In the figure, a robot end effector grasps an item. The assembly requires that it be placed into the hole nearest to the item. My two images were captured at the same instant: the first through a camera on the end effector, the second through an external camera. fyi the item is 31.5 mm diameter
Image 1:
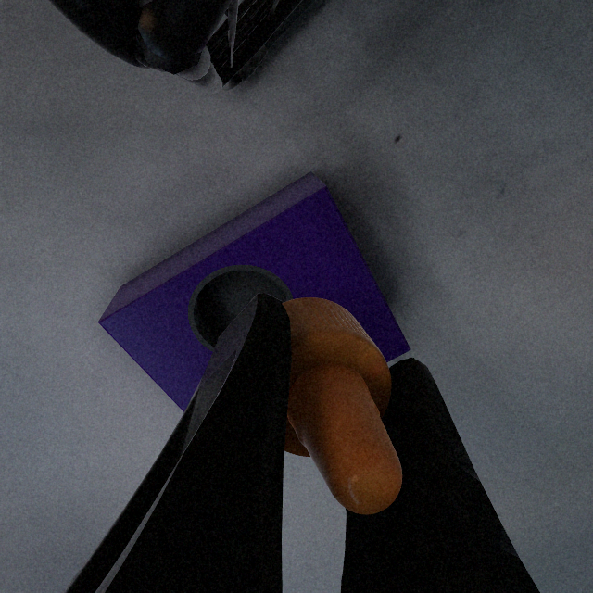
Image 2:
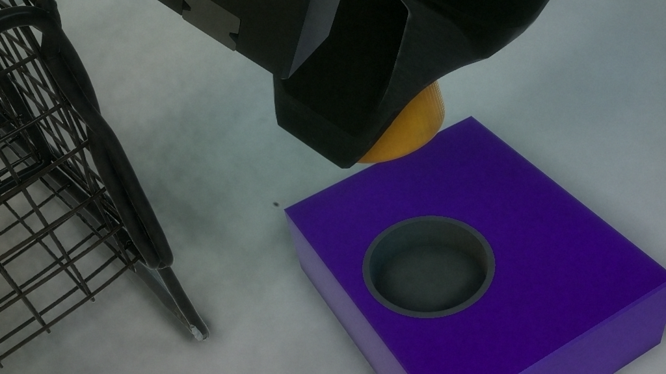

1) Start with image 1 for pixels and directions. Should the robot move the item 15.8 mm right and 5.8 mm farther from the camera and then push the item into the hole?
Not yet. That move goes the wrong way. Tilt the item's tail end 5° left and 6° farther from the camera, pivoting on its leading end. Shift the item 15.8 mm left and 5.8 mm farther from the camera. Then guide it straight in.
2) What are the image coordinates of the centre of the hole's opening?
[242, 314]
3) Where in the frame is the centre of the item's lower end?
[304, 355]
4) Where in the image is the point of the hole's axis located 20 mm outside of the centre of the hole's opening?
[243, 346]
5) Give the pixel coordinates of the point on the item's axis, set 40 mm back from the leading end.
[362, 469]
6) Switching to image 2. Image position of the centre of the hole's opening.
[427, 263]
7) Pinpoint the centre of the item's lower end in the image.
[384, 124]
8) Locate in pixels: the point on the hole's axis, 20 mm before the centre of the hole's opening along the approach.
[422, 213]
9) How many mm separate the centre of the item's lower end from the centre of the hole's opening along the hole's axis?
37.5 mm
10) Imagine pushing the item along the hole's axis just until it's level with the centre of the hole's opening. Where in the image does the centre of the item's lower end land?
[398, 225]
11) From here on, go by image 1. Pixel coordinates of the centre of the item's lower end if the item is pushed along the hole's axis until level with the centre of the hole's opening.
[287, 292]
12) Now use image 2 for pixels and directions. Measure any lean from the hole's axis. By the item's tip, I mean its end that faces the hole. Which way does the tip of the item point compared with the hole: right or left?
Right
